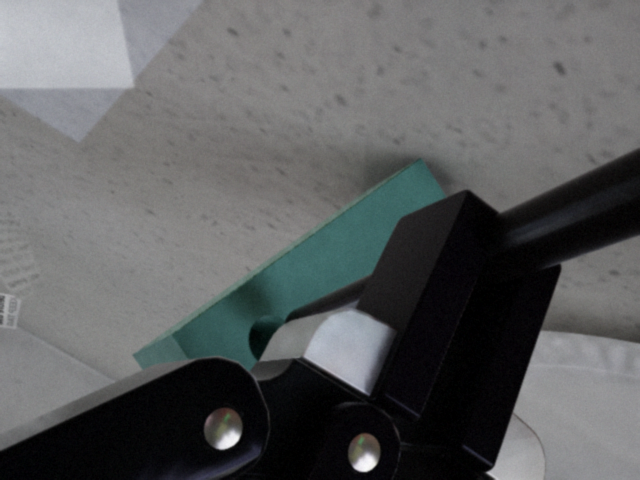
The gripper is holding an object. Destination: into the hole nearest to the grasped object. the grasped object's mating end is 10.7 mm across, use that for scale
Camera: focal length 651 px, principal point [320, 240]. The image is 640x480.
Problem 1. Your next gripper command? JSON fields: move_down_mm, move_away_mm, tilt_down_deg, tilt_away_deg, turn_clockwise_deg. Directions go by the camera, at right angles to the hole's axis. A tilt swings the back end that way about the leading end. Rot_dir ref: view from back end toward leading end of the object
{"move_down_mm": 0.1, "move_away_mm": -2.3, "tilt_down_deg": 1, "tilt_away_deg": 1, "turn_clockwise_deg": 0}
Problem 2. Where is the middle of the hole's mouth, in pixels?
[272, 340]
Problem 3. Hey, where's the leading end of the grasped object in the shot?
[300, 330]
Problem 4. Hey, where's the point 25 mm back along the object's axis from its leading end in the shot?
[353, 308]
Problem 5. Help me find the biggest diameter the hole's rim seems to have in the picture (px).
52
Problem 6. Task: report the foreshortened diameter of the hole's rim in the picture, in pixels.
46
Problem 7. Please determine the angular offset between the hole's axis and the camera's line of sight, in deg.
28
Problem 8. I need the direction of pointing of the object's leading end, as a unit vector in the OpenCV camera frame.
[-0.49, 0.30, 0.82]
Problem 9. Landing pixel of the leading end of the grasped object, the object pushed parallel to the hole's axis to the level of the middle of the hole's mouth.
[279, 338]
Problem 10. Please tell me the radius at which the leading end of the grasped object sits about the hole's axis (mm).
2
